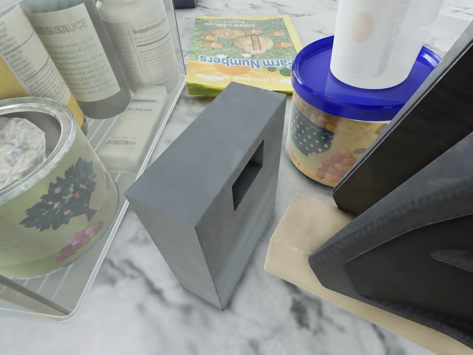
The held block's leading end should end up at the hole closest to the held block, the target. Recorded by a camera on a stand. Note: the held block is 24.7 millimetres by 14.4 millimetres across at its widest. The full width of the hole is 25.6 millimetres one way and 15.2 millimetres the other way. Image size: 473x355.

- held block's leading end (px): [280, 228]
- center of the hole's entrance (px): [249, 174]
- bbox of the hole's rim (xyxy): [231, 138, 263, 212]
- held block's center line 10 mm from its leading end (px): [310, 241]
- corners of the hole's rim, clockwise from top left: [263, 138], [262, 165], [234, 212], [231, 186]
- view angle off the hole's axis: 73.0°
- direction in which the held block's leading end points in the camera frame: [-0.88, -0.33, 0.33]
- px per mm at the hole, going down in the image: 2.7
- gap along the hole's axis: 18.5 mm
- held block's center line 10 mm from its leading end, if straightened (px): [310, 240]
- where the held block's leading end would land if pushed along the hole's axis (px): [231, 207]
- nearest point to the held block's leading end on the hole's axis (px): [296, 192]

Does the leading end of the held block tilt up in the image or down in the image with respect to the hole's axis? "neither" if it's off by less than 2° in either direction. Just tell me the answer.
neither

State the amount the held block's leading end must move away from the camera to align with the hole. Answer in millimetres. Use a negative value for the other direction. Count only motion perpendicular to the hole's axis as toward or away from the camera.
5.8

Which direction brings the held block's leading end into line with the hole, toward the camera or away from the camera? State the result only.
away

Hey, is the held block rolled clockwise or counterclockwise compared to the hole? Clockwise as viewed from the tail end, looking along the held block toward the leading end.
clockwise

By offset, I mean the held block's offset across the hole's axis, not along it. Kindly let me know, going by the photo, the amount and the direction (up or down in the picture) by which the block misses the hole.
Down, 13.4 mm
